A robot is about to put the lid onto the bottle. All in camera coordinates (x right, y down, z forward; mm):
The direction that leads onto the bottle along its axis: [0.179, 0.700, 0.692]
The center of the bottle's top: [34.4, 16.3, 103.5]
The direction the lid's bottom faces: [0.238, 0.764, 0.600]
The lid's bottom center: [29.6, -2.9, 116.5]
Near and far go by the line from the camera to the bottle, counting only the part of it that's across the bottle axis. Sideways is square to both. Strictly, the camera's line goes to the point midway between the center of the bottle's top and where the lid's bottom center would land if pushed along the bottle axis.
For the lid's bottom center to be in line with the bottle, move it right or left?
right
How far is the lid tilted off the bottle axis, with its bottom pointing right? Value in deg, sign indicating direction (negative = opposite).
4.8
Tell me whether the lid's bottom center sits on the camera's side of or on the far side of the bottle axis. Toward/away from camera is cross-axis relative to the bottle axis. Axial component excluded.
far side
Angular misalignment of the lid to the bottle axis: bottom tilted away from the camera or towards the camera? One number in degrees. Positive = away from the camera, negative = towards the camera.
-5.4
